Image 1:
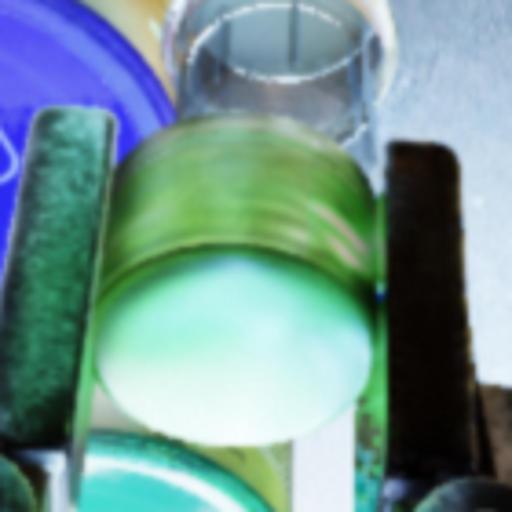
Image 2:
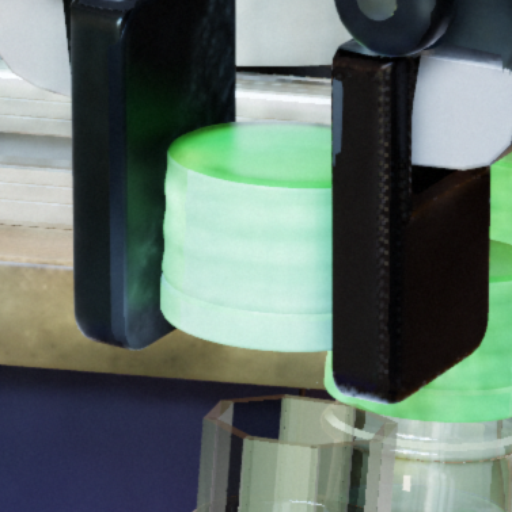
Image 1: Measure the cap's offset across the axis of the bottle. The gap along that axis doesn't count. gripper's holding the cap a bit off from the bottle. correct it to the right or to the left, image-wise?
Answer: to the right

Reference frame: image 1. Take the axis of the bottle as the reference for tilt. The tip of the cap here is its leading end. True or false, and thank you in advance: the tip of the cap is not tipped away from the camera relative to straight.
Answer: True

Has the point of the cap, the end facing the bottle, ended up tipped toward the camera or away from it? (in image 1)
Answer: Toward the camera
